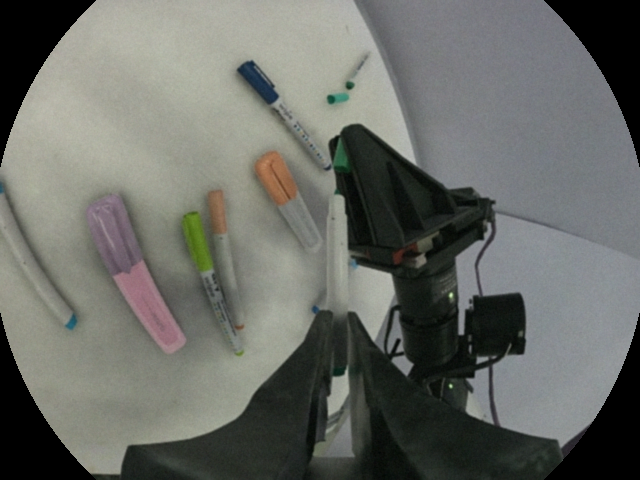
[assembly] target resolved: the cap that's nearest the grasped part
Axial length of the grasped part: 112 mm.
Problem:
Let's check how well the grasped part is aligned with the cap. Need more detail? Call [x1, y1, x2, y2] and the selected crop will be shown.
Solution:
[280, 150, 380, 250]
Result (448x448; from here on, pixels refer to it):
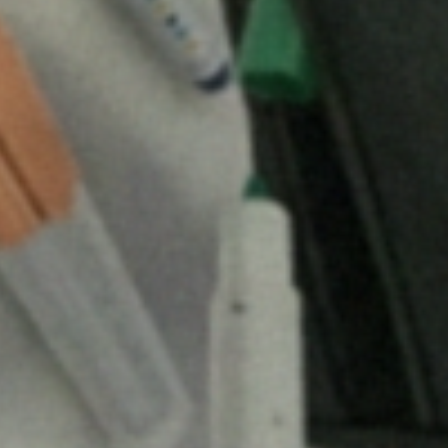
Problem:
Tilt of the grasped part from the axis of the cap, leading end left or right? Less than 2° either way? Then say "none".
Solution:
left
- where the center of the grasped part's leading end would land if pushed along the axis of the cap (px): (274, 89)
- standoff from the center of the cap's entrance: 13.6 mm
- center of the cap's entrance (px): (273, 85)
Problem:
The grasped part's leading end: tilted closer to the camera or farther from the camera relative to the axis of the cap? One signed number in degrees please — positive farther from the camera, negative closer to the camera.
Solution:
+14
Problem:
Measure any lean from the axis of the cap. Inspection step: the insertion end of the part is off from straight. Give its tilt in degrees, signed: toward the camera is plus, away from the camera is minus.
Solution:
-14°
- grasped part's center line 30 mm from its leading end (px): (257, 375)
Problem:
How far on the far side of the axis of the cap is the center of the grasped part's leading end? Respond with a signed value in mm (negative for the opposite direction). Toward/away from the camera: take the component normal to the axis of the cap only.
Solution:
+1.5
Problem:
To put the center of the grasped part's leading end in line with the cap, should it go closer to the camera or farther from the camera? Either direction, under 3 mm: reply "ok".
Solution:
ok
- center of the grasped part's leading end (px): (254, 174)
